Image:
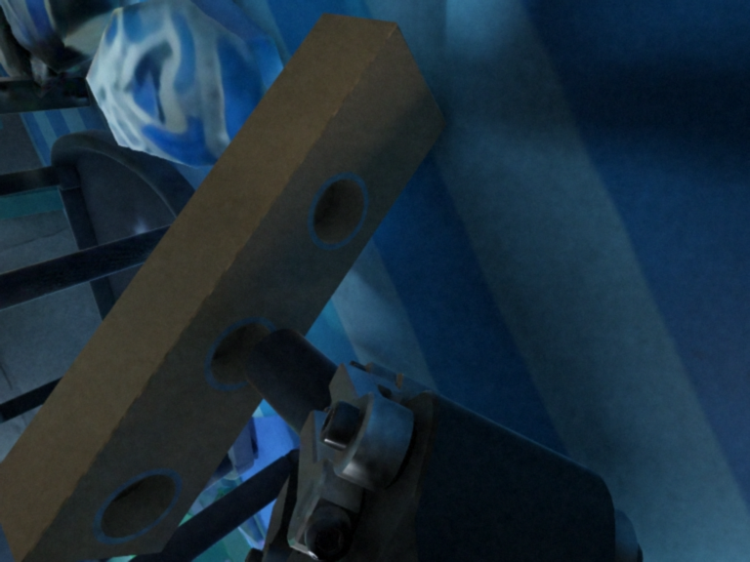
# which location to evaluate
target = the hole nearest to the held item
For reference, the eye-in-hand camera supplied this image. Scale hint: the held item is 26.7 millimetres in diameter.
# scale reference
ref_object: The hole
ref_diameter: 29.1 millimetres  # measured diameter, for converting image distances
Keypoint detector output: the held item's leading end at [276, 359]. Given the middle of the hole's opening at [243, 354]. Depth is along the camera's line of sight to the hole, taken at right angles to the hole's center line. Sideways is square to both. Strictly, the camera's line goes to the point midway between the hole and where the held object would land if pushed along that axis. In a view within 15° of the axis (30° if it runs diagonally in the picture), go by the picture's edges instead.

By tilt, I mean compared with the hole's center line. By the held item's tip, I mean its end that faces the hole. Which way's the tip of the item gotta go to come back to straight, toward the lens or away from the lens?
Toward
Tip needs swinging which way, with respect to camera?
Toward the camera.
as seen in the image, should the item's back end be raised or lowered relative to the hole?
it should be raised.
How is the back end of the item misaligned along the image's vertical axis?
Tilted down
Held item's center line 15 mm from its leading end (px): [297, 379]
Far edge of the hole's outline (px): [260, 368]
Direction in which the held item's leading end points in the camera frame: [-0.67, -0.41, 0.62]
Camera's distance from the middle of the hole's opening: 20.9 cm
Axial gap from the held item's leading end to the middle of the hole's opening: 18.4 mm
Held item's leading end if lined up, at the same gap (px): [269, 377]
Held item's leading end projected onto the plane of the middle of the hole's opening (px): [249, 336]
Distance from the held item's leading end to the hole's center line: 8.3 mm
